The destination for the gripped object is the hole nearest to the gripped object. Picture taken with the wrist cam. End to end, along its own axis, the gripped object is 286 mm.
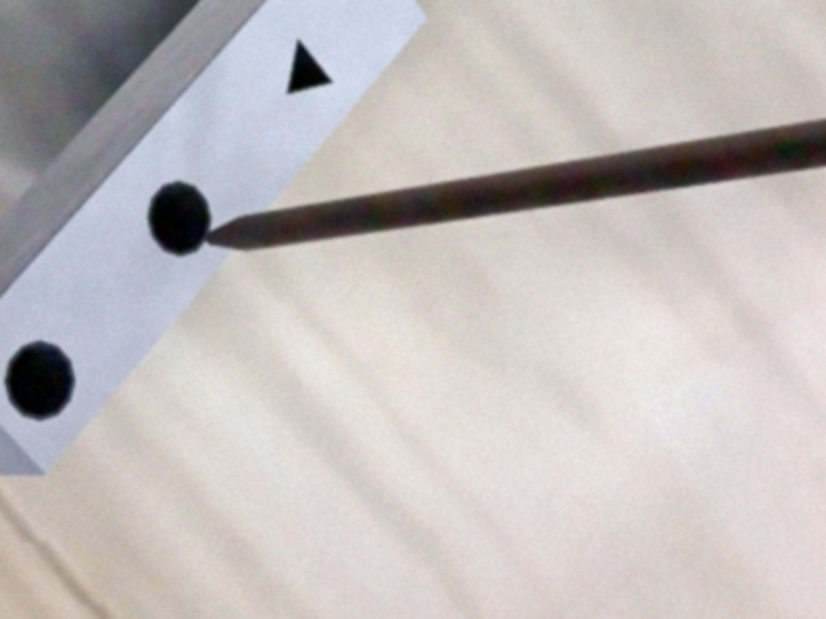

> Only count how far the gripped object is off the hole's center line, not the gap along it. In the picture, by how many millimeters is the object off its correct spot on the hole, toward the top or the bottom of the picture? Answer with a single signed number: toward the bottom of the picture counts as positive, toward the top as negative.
+3.4 mm
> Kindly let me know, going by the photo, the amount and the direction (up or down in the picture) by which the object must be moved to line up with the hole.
Up, 3.4 mm
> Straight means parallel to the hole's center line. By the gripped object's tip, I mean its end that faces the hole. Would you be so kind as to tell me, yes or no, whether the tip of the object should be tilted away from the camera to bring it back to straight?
Yes
